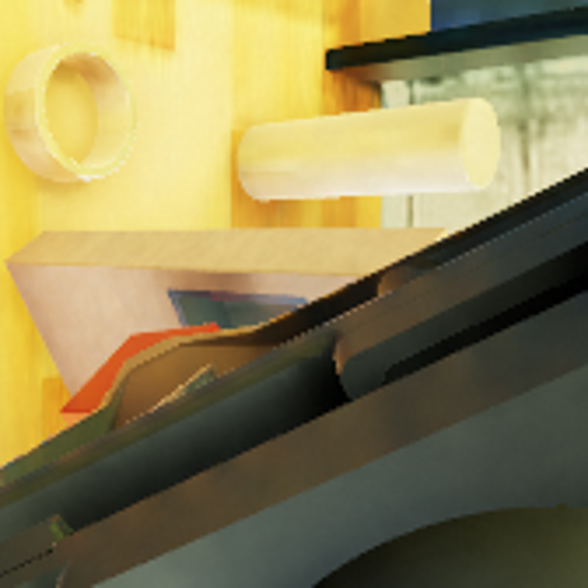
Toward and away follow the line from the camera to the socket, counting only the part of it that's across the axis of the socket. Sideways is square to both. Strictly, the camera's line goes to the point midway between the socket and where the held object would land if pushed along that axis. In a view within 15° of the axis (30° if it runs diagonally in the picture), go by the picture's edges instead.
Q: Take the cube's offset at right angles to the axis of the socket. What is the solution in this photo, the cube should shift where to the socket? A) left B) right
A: B
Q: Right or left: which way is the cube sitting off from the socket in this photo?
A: left
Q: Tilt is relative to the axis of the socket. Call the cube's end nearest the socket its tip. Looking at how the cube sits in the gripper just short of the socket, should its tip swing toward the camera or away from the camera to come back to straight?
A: Its tip should swing 3° away from the camera.
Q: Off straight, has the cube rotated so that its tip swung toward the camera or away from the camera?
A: Toward the camera
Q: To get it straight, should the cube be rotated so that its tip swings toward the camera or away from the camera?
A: Away from the camera
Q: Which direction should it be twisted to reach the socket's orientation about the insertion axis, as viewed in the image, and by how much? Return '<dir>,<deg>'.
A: clockwise,12
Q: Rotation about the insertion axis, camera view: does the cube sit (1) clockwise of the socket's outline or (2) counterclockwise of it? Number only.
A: 2
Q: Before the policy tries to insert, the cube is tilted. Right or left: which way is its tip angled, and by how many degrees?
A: Left, 3 degrees
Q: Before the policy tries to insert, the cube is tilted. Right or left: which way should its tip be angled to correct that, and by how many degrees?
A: Right, 3 degrees
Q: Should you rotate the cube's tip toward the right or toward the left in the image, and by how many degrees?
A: Toward the right, 3°
